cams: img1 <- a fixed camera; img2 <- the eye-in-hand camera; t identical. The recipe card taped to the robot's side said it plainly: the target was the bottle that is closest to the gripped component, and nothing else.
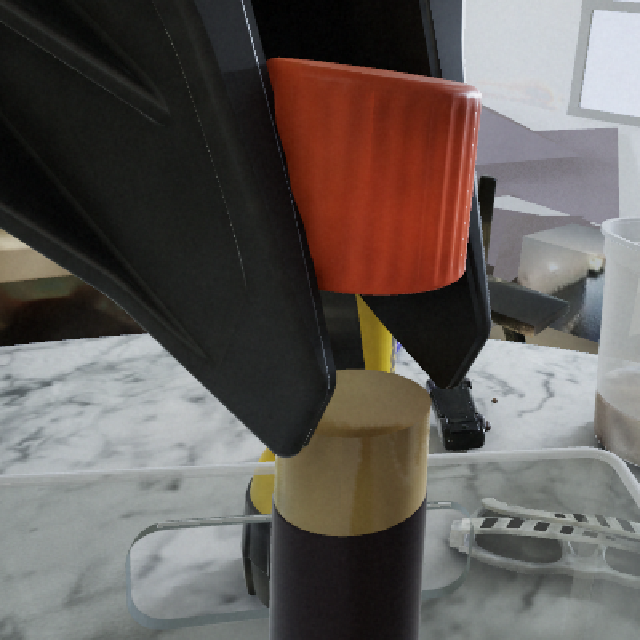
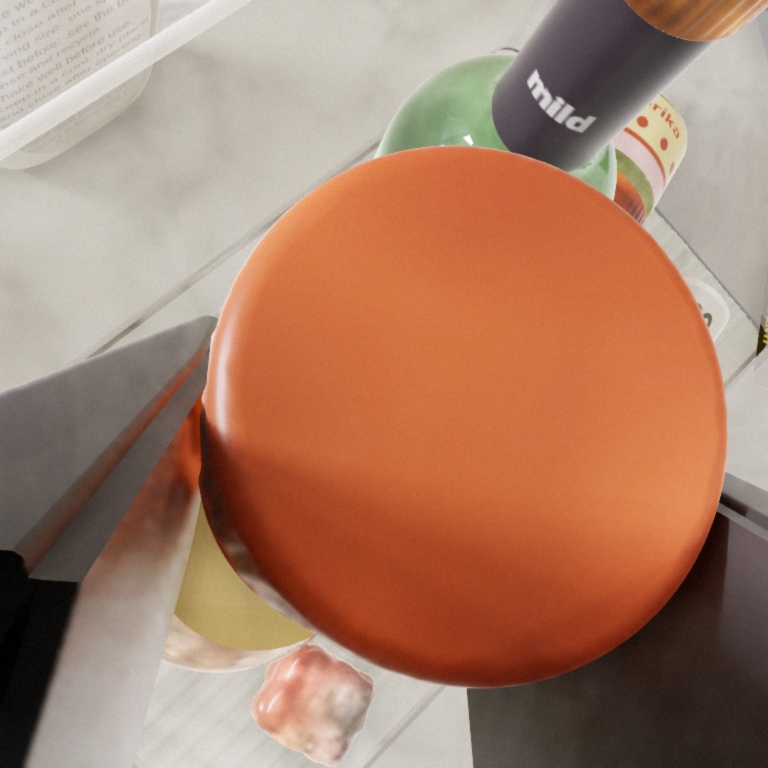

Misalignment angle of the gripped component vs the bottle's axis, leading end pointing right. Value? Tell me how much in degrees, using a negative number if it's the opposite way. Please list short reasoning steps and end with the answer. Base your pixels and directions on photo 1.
Leading end at (365, 261)
20 mm back along its center line: (376, 89)
If it were straight, that would be at (374, 89)
The difference has a component of 2.3 px right
At about 9.41 px/mm, that's 2.3 / 9.41 = 0.2 mm
Its back end leans asin(0.2 / 20) = 1° that way, so its leading end points left
Final answer: -1
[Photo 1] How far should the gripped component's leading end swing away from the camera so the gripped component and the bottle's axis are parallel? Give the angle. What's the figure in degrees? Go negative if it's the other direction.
-1
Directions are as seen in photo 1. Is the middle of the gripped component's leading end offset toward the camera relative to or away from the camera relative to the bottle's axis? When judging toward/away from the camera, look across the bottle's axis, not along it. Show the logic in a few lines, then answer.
Leading end at (365, 261), bottle at (356, 399)
Gap along the axis ≈ 22.2 mm
Pushed straight on, it lands at (356, 427)
Its miss has a component of 28.2 px toward the camera
Scale that way ≈ 3.64 px/mm
Offset = 28.2 / 3.64 = 7.7 mm
Final answer: Toward
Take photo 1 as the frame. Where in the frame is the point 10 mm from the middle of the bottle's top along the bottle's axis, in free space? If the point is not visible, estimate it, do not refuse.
(360, 332)
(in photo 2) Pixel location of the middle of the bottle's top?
(262, 533)
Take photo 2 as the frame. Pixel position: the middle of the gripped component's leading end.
(377, 456)
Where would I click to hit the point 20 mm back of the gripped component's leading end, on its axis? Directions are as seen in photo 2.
(480, 401)
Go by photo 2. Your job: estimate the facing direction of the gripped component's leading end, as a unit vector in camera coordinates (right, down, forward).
[-0.23, 0.20, 0.95]
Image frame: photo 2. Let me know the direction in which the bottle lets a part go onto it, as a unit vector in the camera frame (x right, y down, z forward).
[-0.22, 0.18, 0.96]
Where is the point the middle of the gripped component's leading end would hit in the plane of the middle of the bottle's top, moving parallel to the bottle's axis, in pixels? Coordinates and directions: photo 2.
(327, 478)
